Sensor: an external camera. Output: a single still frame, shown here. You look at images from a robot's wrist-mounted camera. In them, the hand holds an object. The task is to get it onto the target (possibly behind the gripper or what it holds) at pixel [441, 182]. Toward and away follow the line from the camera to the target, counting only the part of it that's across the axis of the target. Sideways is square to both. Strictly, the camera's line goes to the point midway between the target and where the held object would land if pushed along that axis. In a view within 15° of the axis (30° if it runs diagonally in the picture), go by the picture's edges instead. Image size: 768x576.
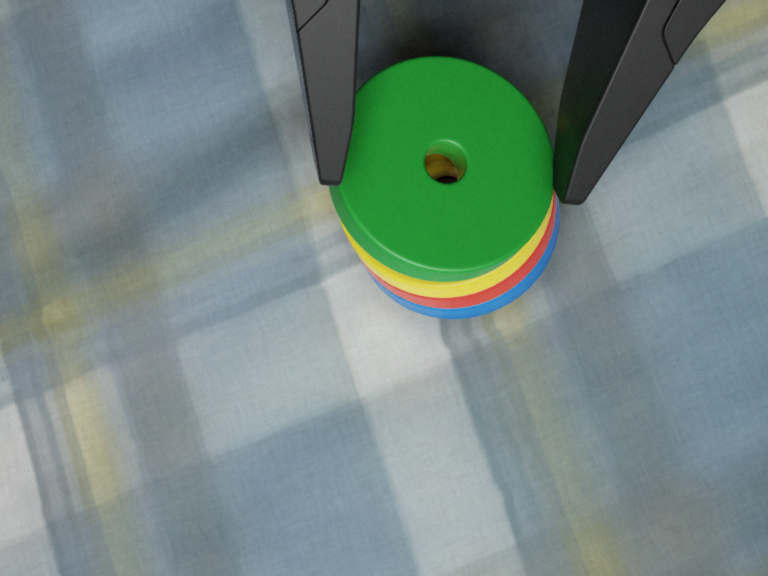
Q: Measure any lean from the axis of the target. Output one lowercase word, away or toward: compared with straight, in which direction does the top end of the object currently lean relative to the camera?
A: toward

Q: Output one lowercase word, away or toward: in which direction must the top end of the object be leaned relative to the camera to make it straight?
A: away

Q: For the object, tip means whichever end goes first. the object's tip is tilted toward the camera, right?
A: no

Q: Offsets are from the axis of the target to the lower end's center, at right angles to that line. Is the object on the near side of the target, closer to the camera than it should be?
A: Yes

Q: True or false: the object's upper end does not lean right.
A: false
